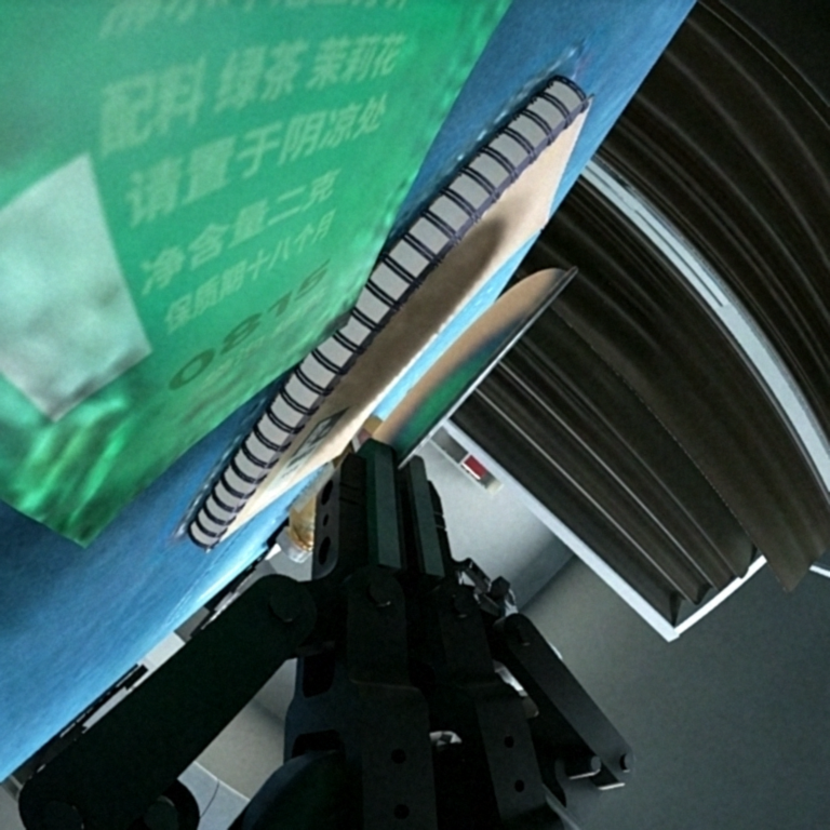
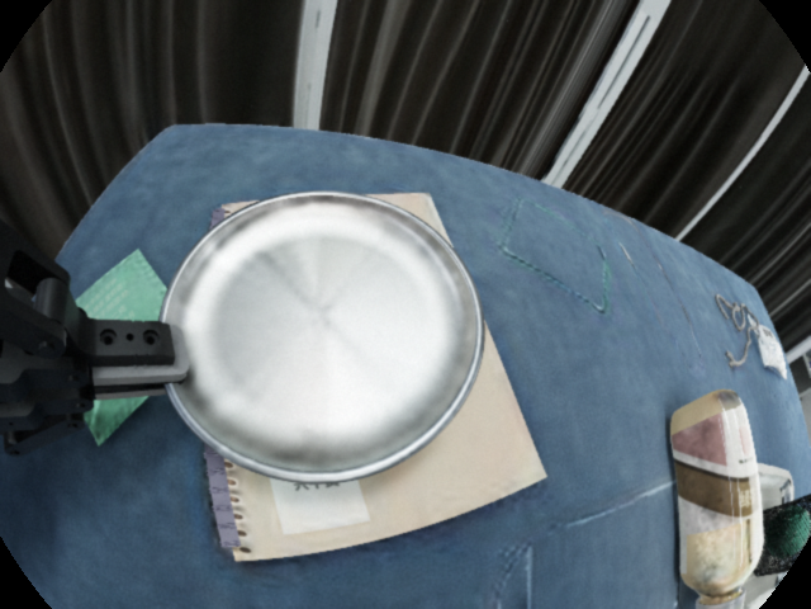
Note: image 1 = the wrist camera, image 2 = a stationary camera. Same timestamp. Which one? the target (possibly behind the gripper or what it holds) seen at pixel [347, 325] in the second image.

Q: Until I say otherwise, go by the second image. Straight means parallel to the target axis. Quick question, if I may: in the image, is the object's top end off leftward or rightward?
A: It is off 3° leftward.

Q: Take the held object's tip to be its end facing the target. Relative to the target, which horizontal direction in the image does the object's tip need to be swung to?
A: Left

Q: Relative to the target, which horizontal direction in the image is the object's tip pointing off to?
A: Right

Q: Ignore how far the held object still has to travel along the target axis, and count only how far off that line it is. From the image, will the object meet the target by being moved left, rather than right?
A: No

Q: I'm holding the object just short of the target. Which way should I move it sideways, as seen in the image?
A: Right.

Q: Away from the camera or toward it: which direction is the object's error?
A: Toward the camera.

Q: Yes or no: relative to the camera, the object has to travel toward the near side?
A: No

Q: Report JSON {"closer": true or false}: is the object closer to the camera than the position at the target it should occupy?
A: {"closer": true}
